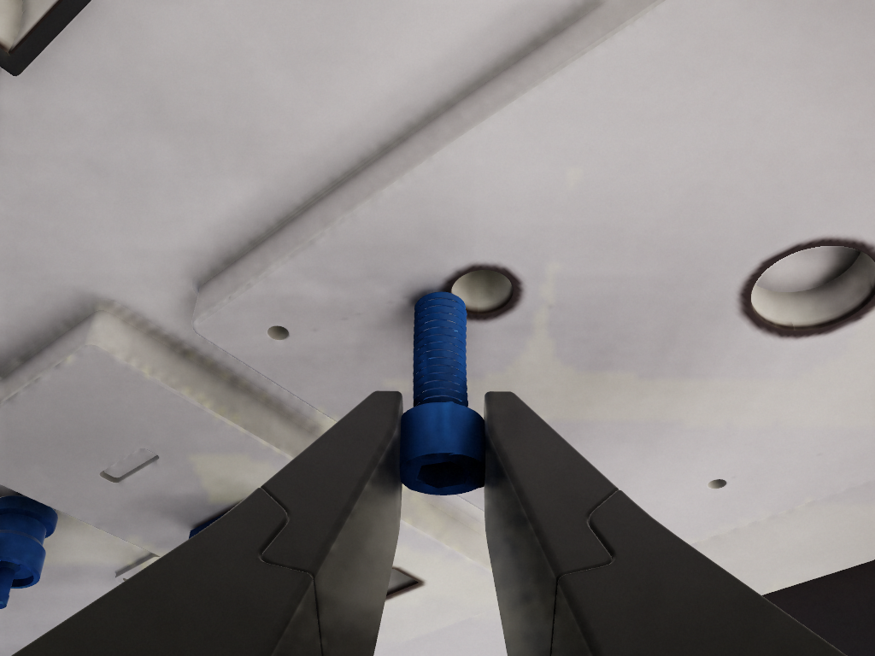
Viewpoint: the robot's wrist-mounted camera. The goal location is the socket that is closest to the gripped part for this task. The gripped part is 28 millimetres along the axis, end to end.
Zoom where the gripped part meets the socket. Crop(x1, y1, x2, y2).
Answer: crop(310, 230, 580, 500)
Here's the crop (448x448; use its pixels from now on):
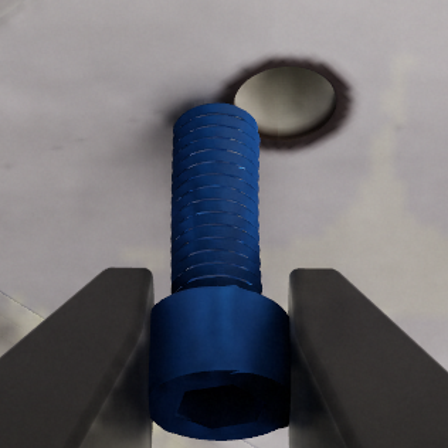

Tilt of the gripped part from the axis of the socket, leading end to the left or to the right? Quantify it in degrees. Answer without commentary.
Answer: 1 degree left

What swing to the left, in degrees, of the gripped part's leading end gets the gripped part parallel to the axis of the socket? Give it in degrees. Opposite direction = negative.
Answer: -1

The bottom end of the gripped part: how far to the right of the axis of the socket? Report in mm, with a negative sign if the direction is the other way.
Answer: -6.2

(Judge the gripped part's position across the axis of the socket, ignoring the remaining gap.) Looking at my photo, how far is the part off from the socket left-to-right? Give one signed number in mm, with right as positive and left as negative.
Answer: -6.2 mm

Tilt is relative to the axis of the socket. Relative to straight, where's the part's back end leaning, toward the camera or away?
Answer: It's leaning away from the camera.

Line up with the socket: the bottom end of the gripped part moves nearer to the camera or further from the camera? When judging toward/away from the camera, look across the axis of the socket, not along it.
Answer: Nearer

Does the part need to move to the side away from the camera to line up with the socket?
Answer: No
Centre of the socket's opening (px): (284, 105)
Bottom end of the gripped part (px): (216, 129)
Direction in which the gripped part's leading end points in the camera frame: [-0.01, -0.81, 0.58]
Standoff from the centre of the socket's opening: 1.2 mm
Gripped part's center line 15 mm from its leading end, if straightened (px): (214, 261)
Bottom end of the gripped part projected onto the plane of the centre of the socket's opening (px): (216, 119)
